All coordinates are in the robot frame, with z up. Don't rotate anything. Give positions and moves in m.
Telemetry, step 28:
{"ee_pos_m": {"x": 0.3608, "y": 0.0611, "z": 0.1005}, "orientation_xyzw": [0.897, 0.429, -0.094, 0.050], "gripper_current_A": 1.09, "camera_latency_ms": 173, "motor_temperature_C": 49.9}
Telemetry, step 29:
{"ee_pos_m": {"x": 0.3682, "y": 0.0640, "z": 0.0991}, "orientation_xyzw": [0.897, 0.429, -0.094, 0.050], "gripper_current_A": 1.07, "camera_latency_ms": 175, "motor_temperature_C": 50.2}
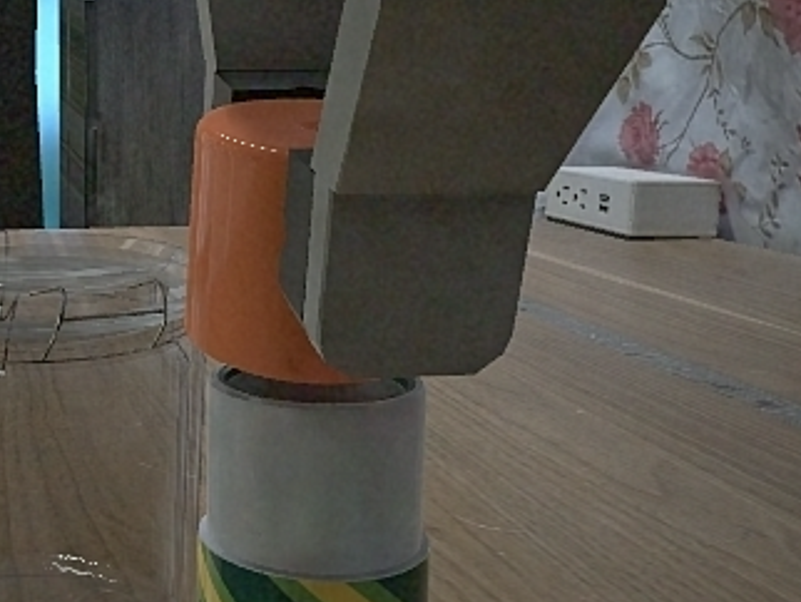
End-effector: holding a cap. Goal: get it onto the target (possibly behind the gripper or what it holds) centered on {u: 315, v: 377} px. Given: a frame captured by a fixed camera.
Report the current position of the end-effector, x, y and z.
{"x": 0.3682, "y": 0.0640, "z": 0.0991}
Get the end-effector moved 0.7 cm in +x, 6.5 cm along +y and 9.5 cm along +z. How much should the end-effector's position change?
{"x": 0.0070, "y": 0.0650, "z": 0.0950}
